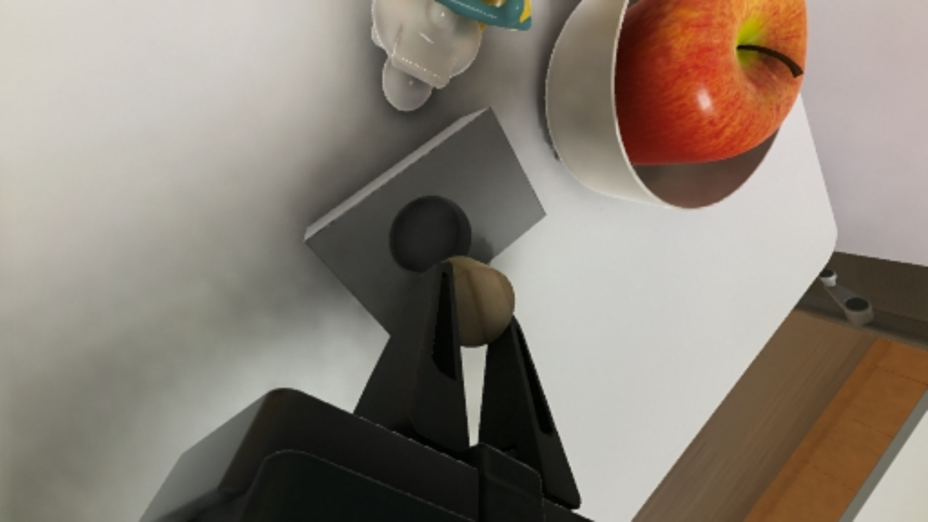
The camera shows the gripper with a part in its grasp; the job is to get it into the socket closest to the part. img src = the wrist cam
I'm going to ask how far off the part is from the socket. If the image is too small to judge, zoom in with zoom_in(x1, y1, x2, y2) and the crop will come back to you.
zoom_in(360, 150, 610, 400)
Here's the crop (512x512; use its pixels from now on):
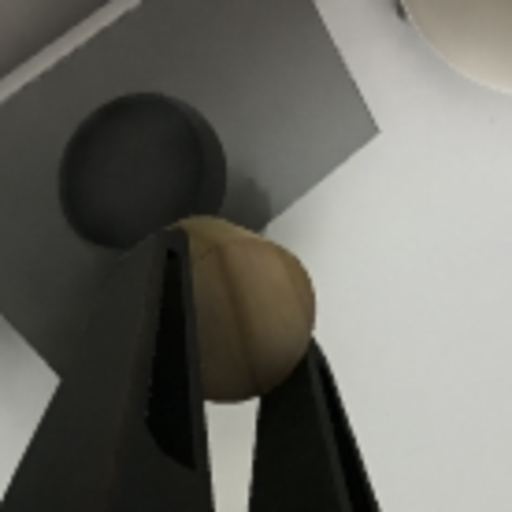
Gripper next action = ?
Shift the part 10 mm left and 23 mm up in the image. Then slide it straight in.
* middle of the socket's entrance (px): (146, 181)
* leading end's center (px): (197, 289)
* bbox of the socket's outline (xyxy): [58, 93, 226, 265]
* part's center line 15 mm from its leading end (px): (227, 312)
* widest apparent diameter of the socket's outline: 175 px
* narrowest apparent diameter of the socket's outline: 165 px
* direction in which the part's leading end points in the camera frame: [-0.40, -0.20, 0.89]
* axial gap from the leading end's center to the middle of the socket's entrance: 1 mm
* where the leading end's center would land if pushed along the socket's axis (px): (195, 287)
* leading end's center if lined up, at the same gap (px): (148, 182)
